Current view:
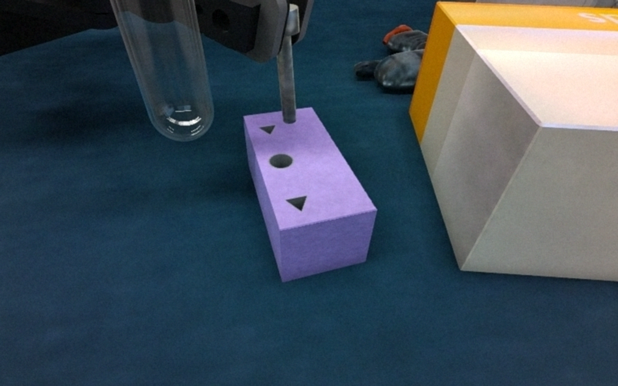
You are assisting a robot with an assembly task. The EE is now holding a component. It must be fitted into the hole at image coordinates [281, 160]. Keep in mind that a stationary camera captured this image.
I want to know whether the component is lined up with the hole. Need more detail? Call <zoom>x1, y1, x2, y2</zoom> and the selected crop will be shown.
<zoom>200, 50, 370, 220</zoom>
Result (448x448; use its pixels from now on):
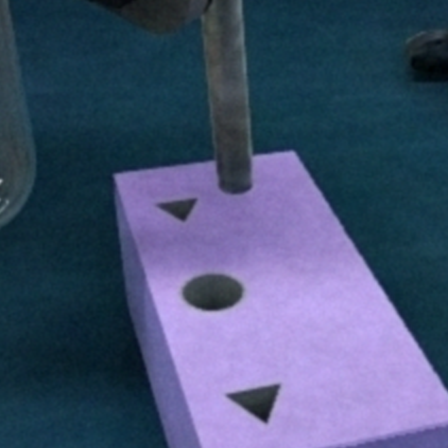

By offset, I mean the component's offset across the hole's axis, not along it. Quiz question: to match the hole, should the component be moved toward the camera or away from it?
Toward it

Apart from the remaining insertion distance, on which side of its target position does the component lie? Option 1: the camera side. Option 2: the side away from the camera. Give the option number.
2

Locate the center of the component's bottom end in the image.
x=236, y=187

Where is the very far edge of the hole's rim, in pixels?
x=212, y=274

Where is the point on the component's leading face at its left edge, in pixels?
x=218, y=188

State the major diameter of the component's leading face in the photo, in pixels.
36 px

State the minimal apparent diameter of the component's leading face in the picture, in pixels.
17 px

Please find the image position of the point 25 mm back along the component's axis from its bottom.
x=222, y=24

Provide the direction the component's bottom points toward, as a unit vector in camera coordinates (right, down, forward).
[0.04, 0.76, 0.65]

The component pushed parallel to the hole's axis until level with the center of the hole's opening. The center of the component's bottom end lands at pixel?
x=237, y=260
